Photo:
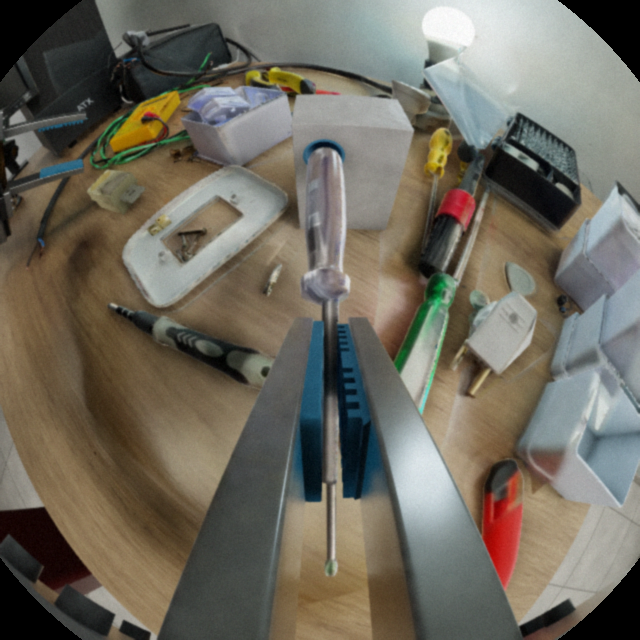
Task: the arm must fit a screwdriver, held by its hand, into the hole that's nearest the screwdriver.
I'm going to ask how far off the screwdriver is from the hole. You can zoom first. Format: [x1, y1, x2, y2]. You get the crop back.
[250, 100, 410, 260]
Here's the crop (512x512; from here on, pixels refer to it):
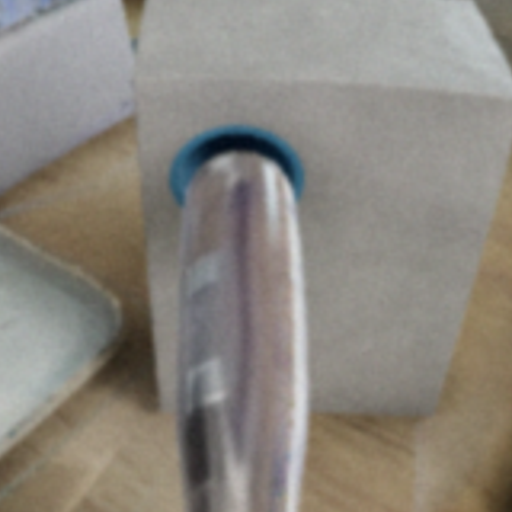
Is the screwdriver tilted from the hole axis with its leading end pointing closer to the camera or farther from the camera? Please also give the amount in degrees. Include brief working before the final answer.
If it were straight, the screwdriver would be seen about 34° from end-on
It's seen about 35° from end-on
Its tail end leans 35 - 34 = 1° farther from the camera, so its leading end points closer to the camera
Answer: 1 degree closer
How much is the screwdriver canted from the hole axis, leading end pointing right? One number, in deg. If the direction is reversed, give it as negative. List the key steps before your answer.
Leading end at [239, 183]
50 mm back along its center line: [242, 413]
If it were straight, that would be at [244, 412]
The difference has a component of 2.1 px left
At about 8.14 px/mm, that's 2.1 / 8.14 = 0.3 mm
Its tail end leans asin(0.3 / 50) = 0° that way
Answer: 0
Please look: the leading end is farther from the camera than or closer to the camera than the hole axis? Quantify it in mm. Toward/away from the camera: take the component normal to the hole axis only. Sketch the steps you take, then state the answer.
Leading end at [239, 183], hole at [236, 180]
Gap along the axis ≈ 7.1 mm
Pushed straight in, it lands at [238, 160]
Its miss has a component of 19.9 px closer to the camera
Scale that way ≈ 4.74 px/mm
Offset = 19.9 / 4.74 = 4.2 mm
Answer: 4.2 mm closer
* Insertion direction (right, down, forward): [0.00, -0.93, 0.37]
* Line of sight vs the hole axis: 34 degrees
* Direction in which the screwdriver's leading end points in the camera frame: [0.00, -0.93, 0.36]
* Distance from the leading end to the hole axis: 4.2 mm
